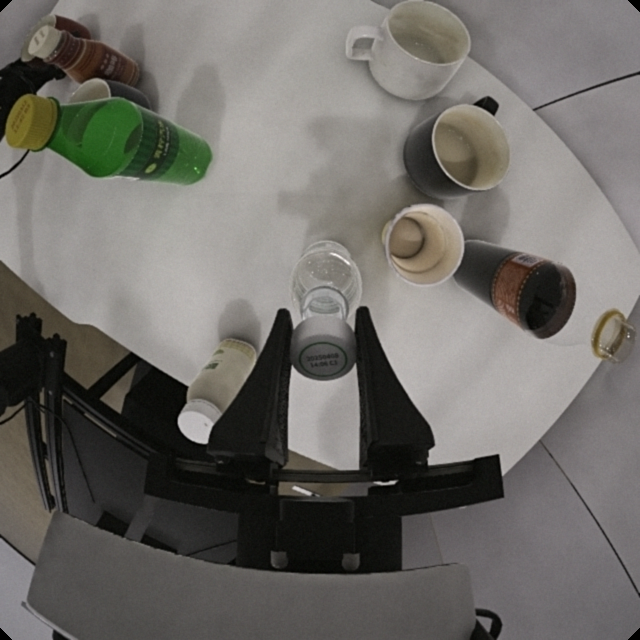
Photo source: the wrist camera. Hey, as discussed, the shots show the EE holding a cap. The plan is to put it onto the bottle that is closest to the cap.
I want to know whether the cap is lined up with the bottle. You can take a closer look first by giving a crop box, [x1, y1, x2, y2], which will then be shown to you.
[260, 260, 380, 380]
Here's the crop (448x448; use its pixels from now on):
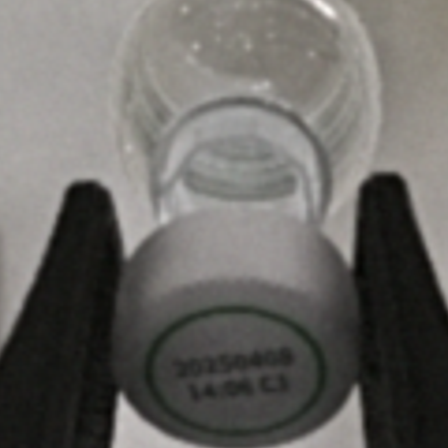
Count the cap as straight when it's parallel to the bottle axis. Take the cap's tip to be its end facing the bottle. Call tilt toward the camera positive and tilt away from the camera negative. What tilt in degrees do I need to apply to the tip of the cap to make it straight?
-17°
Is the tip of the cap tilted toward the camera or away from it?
toward
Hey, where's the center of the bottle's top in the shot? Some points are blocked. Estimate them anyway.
(239, 210)
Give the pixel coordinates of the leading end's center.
(237, 298)
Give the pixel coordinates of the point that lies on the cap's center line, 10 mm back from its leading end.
(236, 350)
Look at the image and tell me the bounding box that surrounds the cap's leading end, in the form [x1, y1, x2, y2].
[118, 202, 356, 381]
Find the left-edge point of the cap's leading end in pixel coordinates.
(118, 294)
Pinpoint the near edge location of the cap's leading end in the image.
(240, 202)
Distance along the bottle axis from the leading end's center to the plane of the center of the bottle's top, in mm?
34.2 mm
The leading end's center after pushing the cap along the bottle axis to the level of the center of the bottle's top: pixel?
(240, 211)
